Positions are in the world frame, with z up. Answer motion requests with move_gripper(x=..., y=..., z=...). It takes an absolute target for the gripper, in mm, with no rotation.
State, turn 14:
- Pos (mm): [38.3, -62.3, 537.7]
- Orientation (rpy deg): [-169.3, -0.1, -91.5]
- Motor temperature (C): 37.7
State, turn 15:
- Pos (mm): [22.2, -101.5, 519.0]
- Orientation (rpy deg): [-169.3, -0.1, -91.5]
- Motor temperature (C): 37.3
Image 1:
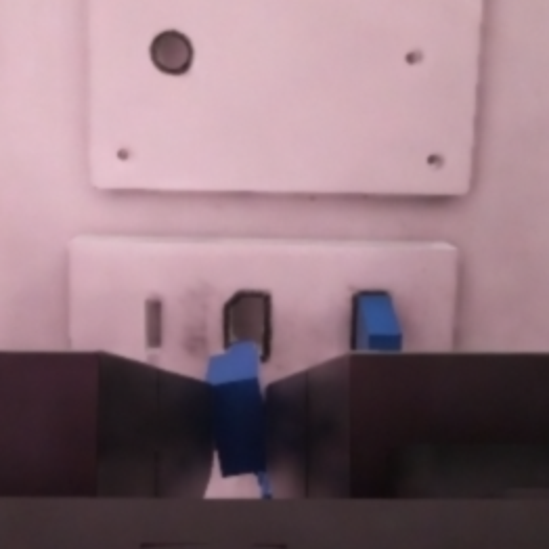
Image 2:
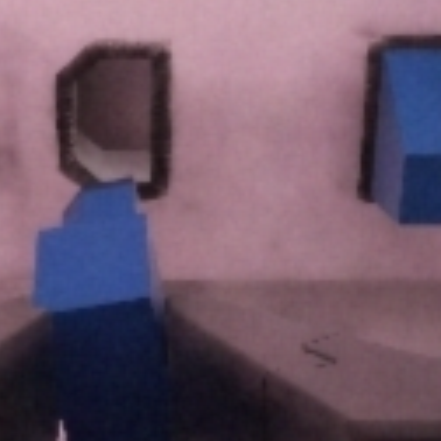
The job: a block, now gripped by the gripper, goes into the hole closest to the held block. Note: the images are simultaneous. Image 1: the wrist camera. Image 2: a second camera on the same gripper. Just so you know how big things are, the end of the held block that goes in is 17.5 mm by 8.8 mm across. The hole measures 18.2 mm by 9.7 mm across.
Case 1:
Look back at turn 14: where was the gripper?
[38.3, -62.3, 537.7]
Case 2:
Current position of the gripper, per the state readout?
[22.2, -101.5, 519.0]
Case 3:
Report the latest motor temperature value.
37.3 C
